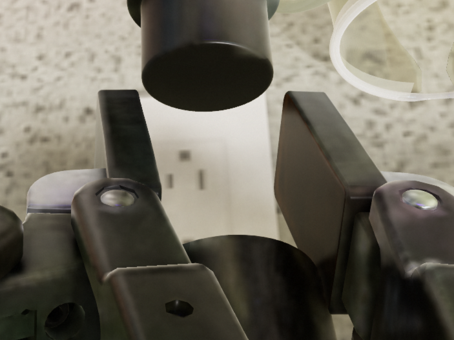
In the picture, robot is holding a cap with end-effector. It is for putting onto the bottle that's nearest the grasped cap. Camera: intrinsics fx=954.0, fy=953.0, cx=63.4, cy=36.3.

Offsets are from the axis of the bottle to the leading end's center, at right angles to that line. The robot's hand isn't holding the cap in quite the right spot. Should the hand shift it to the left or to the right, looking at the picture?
It should shift it to the left.
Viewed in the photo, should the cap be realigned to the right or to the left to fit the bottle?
Left
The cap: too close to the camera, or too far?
Too close
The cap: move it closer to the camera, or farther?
Farther
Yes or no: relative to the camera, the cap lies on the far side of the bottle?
No
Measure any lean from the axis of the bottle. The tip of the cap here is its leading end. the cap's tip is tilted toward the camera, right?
no
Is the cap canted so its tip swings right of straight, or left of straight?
Left
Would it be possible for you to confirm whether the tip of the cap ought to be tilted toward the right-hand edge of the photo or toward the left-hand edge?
It ought to be tilted toward the right-hand edge.
